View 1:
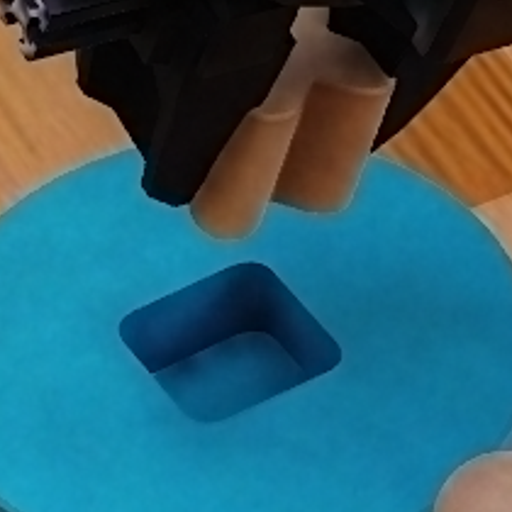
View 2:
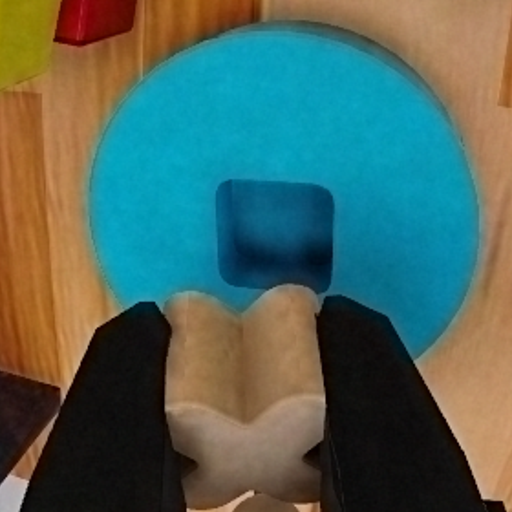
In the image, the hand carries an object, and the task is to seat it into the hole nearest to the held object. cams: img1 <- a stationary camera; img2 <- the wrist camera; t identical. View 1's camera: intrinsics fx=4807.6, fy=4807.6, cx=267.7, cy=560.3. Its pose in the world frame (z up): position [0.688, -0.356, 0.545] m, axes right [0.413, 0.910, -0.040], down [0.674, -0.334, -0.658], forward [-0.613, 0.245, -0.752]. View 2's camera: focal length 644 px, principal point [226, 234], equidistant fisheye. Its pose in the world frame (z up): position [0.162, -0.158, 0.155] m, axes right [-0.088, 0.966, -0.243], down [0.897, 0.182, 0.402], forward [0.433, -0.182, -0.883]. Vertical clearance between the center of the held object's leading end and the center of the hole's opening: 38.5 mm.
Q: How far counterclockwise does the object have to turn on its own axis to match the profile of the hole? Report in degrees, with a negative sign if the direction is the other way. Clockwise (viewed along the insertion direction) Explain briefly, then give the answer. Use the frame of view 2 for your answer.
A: Across its leading end, its midline runs from [169, 351] to [318, 340]
Matched to the hole, that would run from [169, 350] to [318, 342]
So it's rolled about 2° counterclockwise
Answer: -2
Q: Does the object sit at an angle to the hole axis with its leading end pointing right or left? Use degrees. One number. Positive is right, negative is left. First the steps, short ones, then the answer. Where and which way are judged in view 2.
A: Leading end at [243, 346]
20 mm back along its center line: [248, 436]
If it were straight, that would be at [213, 420]
The difference has a component of 38.2 px right
At about 6.69 px/mm, that's 38.2 / 6.69 = 5.7 mm
Its rear end leans asin(5.7 / 20) = 17° that way, so its leading end points left
Answer: -17
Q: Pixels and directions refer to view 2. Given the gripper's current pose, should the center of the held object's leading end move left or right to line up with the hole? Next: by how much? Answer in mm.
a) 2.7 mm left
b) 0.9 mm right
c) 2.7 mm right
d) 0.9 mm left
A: a
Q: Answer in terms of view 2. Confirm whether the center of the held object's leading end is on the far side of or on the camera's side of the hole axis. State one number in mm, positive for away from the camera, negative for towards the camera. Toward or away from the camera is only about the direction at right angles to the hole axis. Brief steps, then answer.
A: View 2: leading end at [243, 346], hole at [274, 238]
View 1: leading end at [238, 164], hole at [229, 341]
Let g be the gap along the axis, d the offset away from view 2's camera, and s the offset to the right in view 2
s ≈ 2.7 mm
In view 2 it looks 19.3 mm out along the axis: 0.44 g + 0.9 d - 0.02 s = 19.3
In view 1 it looks 25.2 mm out along the axis: 0.69 g - 0.71 d + 0.1 s = 25.2
Solving: g = 38.8 mm, d = 2.6 mm
Answer: +2.6
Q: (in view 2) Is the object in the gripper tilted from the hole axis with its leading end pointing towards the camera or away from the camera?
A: towards
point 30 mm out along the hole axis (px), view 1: [219, 197]
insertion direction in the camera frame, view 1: [0.04, 0.66, 0.75]
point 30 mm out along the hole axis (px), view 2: [244, 305]
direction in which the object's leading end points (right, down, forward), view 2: [-0.01, -0.54, 0.84]
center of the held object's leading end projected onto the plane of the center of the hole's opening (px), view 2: [281, 252]
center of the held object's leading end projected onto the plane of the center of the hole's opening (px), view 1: [250, 350]
